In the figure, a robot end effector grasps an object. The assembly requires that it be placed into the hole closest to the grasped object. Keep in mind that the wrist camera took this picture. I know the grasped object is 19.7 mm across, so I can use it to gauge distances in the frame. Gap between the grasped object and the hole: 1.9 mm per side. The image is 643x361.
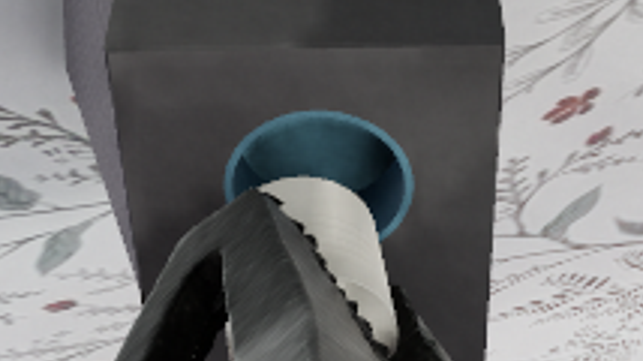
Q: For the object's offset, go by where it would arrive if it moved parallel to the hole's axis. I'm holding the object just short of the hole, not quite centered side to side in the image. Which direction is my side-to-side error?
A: Leftward.

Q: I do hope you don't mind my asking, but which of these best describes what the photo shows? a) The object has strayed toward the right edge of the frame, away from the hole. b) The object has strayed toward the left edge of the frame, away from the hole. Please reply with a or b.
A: b

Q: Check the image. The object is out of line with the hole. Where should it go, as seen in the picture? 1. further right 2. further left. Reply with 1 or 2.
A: 1

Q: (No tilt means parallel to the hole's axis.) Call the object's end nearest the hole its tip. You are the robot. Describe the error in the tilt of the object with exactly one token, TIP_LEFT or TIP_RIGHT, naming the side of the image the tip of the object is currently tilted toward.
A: TIP_LEFT

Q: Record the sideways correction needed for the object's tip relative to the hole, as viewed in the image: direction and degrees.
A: Right, 6.2°

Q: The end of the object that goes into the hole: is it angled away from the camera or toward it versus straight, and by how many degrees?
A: Away from the camera, 5.3°

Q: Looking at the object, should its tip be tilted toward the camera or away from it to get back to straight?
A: toward

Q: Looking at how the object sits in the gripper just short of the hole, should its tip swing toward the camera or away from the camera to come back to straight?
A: Its tip should swing 5.3° toward the camera.

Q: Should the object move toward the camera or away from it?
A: away

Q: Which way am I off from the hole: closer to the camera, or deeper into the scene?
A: Closer to the camera.

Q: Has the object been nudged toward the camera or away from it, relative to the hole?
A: Toward it
